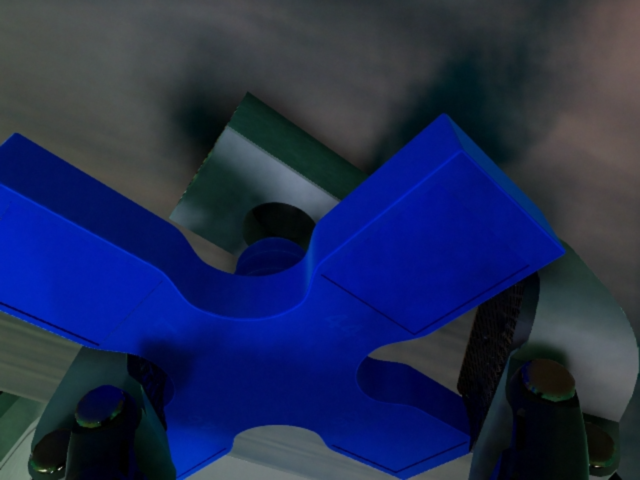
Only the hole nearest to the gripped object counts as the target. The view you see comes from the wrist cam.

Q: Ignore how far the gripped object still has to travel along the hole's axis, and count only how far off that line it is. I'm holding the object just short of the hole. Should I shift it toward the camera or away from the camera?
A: I should shift it toward the camera.

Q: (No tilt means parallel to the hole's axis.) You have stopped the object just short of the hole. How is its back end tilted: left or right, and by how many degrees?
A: Right, 6.9°

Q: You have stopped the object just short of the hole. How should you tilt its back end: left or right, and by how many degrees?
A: Left, 6.9°

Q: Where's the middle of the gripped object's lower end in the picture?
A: (276, 257)

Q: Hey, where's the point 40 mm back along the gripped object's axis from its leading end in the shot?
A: (265, 378)

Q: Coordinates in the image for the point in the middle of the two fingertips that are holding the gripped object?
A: (319, 258)

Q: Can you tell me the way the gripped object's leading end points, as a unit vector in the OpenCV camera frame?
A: [-0.01, -0.65, 0.76]

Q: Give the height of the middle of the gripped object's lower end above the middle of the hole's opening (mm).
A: 4.4 mm

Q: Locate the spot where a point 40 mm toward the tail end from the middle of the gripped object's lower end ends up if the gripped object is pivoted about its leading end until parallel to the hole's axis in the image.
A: (243, 377)

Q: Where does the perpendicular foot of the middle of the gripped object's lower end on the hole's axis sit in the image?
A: (277, 244)

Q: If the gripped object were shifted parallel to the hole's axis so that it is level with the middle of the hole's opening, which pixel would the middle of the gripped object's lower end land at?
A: (279, 247)
